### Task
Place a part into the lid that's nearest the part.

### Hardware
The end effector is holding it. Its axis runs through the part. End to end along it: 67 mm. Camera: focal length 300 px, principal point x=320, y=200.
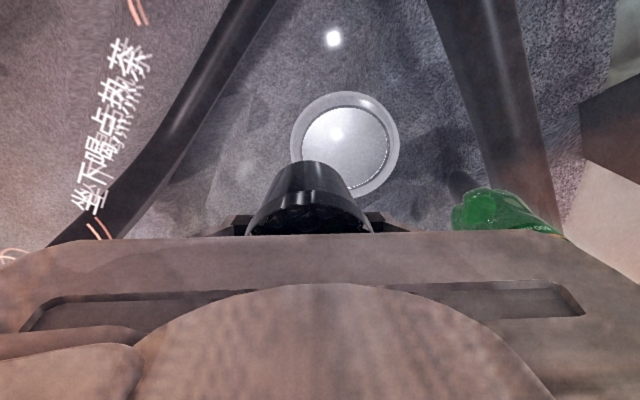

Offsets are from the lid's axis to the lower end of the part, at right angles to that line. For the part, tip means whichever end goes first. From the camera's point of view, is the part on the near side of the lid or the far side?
The far side.
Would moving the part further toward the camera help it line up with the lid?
Yes
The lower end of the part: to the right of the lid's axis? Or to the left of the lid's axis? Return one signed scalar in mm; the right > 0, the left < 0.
-26.9
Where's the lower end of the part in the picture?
x=308, y=195
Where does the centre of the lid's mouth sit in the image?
x=345, y=152
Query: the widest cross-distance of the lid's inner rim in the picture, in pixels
96 px
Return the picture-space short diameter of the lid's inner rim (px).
88 px
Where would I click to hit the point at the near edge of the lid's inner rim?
x=341, y=104
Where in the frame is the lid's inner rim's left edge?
x=297, y=158
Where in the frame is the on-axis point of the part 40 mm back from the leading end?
x=309, y=230
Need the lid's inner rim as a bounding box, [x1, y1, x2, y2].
[298, 104, 392, 194]
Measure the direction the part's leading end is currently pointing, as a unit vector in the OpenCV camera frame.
[-0.05, -0.49, 0.87]
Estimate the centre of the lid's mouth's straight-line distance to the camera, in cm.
19.2 cm
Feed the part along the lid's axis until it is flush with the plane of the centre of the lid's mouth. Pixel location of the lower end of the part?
x=308, y=192
